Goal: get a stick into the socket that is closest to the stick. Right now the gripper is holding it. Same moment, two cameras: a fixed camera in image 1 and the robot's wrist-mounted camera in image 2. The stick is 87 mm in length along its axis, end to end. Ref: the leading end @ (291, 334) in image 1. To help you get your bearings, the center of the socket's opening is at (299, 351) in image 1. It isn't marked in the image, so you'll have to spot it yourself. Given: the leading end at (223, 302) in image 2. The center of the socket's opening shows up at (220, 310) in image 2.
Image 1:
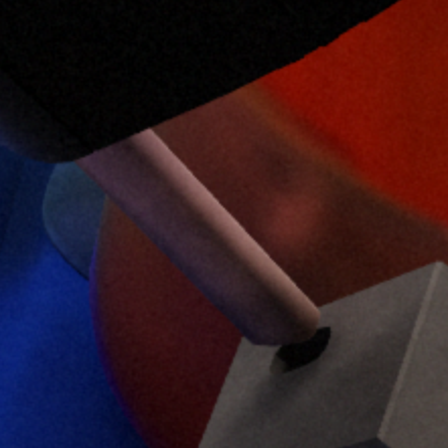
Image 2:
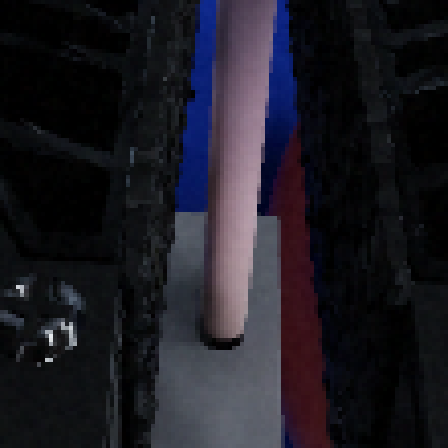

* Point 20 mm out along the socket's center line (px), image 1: (193, 271)
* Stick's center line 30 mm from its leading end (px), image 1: (159, 195)
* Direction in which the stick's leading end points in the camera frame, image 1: [0.61, 0.61, 0.50]
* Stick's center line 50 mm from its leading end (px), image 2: (243, 36)
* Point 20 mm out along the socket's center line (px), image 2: (223, 192)
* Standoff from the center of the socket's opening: 3.1 mm
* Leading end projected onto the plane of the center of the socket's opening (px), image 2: (223, 320)
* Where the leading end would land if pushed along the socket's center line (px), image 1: (307, 346)
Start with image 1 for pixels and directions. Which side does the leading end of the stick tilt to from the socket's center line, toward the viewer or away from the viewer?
Away
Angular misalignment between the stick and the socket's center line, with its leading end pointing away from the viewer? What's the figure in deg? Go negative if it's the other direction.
9
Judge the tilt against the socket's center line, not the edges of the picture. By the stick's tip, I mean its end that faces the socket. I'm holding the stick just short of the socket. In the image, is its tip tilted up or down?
Down
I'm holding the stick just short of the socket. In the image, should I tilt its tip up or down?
Up
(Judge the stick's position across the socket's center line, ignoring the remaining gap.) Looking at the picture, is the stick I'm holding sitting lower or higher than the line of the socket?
higher
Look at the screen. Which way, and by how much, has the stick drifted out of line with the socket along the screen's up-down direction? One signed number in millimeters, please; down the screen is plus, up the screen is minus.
-1.2 mm
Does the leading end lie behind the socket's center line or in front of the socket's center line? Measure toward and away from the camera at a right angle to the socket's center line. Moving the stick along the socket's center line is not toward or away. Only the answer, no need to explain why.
In front
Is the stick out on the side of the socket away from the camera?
No
